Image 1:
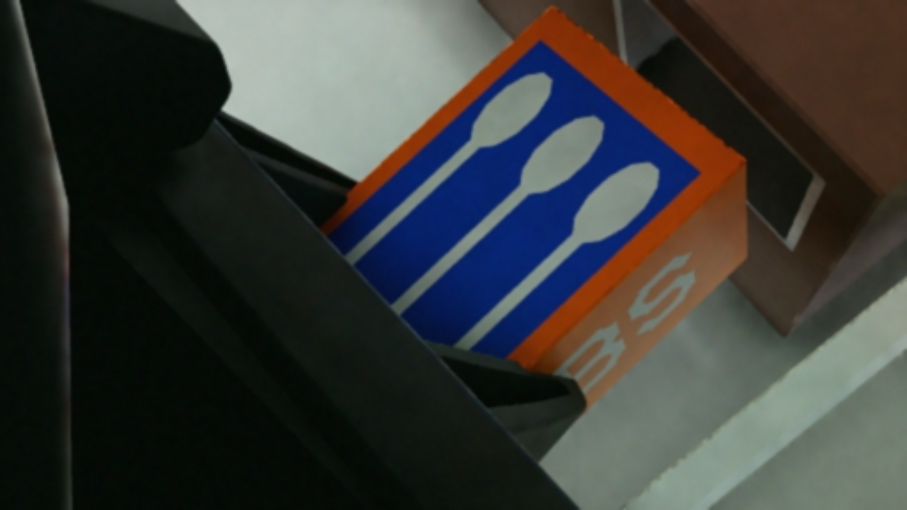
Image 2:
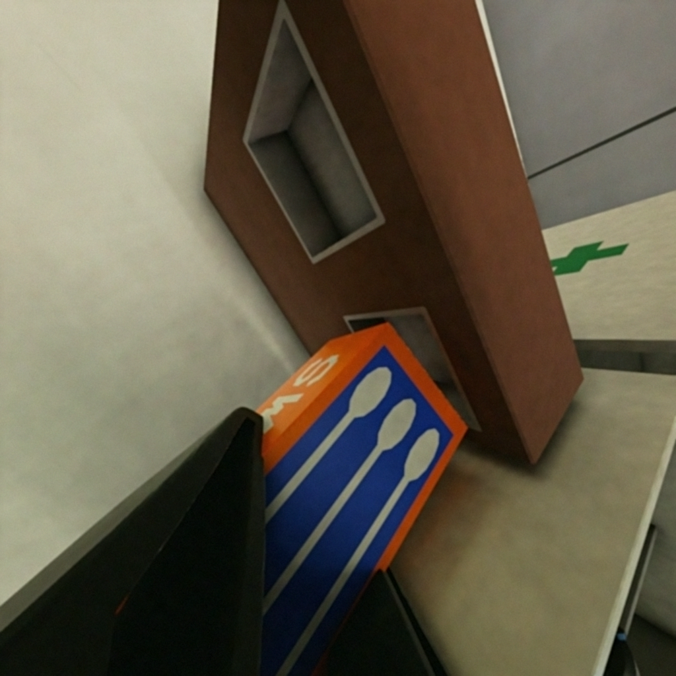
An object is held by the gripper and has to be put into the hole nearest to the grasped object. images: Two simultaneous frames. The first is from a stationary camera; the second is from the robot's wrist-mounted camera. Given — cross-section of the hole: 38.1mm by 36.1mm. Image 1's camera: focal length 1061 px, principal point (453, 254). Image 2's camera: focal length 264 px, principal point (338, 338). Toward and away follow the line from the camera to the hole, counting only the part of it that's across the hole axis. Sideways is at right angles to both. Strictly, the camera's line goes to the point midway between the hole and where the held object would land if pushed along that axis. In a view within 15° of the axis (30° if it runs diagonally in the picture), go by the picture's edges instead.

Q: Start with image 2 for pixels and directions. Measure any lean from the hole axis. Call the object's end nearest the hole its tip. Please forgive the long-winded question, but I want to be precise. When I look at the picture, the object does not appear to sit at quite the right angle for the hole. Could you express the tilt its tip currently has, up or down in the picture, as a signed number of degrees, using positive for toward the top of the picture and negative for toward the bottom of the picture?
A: +5.9°
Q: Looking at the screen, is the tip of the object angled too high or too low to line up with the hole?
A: Too high
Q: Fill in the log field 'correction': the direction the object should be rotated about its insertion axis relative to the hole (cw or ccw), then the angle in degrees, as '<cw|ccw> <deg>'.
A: cw 8.5
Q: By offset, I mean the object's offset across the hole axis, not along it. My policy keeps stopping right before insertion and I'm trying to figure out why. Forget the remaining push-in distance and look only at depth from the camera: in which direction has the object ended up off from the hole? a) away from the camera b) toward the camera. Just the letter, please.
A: b
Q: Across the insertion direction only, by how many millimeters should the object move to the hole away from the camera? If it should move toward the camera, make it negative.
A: +3.2 mm
